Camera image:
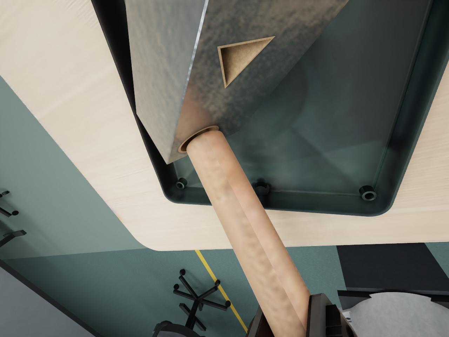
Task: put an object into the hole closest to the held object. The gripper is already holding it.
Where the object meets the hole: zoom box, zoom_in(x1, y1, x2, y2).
zoom_in(120, 70, 310, 260)
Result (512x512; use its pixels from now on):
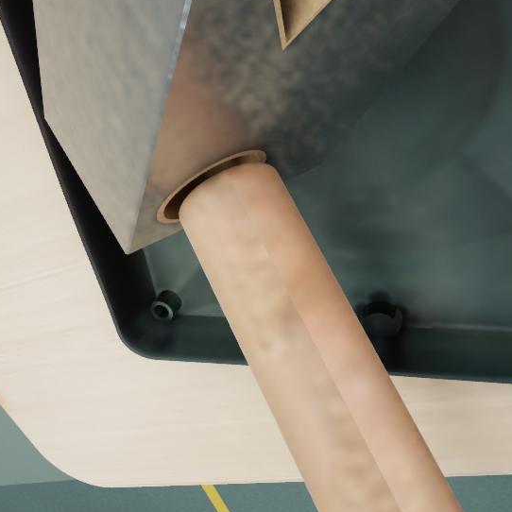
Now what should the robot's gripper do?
Swing the object's back end 4.7 deg right and 9.0 deg farther from the camera, pivoting on its leading end. Shift the object 3 mm left. Then guide it straight in.
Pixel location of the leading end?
[227, 193]
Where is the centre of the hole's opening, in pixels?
[212, 188]
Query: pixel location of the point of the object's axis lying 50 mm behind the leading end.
[316, 366]
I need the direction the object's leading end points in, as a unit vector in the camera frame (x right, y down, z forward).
[-0.45, -0.86, 0.25]
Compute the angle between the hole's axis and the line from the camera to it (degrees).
73.3 deg
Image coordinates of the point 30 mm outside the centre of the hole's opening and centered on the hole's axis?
[273, 285]
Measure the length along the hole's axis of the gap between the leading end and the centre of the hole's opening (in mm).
3 mm
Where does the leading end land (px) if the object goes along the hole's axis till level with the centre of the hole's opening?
[221, 183]
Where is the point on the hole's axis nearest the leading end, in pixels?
[219, 198]
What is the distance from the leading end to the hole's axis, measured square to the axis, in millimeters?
3 mm
